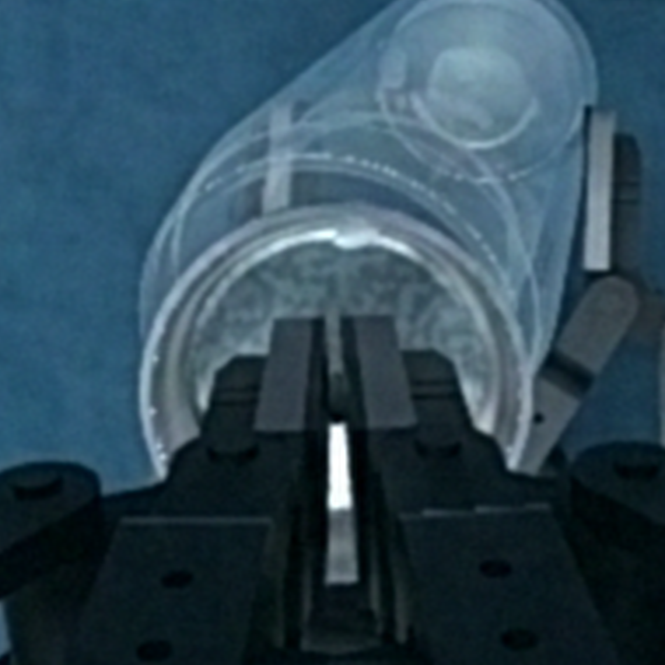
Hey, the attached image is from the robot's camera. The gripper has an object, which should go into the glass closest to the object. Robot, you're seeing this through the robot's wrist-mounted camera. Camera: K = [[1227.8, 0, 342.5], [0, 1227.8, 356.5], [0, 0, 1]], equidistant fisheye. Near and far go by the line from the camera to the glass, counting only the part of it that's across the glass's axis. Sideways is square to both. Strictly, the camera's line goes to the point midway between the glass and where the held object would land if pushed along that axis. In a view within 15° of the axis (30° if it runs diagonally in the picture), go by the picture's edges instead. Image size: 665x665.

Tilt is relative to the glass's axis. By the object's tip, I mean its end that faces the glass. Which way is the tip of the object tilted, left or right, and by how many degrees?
Left, 7.0 degrees

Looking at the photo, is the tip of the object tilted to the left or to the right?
To the left.

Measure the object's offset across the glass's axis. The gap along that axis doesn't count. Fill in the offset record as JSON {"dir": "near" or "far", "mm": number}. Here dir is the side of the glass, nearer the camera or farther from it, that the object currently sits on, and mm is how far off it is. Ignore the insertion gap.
{"dir": "near", "mm": 2.7}

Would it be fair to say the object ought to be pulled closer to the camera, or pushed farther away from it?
pushed

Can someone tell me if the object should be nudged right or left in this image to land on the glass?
It should be nudged left.

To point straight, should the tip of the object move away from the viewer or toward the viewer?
toward

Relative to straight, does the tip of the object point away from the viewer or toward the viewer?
away
